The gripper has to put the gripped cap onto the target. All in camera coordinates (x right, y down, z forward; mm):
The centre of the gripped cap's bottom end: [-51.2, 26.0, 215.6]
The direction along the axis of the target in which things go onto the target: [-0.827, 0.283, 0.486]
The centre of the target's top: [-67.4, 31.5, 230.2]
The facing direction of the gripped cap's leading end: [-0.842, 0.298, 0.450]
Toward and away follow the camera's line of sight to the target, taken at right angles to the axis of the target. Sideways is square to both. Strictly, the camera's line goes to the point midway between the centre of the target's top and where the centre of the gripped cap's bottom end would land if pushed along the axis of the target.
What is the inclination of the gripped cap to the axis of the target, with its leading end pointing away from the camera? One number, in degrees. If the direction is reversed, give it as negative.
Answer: -2
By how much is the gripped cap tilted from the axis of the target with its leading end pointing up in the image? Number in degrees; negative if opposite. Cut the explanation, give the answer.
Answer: -1
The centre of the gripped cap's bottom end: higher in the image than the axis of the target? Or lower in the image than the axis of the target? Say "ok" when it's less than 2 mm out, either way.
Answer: ok
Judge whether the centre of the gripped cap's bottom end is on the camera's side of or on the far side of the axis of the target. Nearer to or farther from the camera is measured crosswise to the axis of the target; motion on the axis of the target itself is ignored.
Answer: Camera's side
